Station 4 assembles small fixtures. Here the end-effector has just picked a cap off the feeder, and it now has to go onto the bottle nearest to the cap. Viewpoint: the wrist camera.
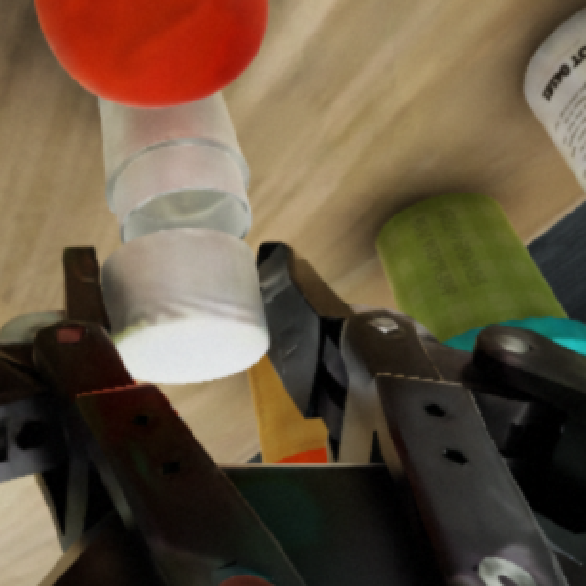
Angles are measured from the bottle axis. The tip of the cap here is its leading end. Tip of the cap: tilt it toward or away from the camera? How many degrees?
Away, 4.8°
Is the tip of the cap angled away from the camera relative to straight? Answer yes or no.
no
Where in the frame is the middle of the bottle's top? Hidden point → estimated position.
(185, 230)
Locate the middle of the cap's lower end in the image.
(176, 268)
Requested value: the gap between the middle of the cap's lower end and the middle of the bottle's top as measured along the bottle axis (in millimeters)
9.7
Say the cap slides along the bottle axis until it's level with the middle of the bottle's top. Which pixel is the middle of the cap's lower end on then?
(170, 233)
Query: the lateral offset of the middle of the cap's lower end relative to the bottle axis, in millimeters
3.3
